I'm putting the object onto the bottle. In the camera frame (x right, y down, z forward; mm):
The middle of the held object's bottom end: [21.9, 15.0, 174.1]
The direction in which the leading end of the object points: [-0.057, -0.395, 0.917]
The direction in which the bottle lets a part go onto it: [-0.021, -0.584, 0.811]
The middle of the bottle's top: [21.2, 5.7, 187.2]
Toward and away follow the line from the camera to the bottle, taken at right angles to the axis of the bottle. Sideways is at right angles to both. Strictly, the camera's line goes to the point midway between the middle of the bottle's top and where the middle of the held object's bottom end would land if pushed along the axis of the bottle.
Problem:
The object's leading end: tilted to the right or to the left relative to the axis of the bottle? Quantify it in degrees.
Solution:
5° left
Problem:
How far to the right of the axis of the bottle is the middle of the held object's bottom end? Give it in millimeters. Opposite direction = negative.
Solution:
0
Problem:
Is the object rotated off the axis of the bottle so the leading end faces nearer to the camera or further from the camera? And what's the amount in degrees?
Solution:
12° further
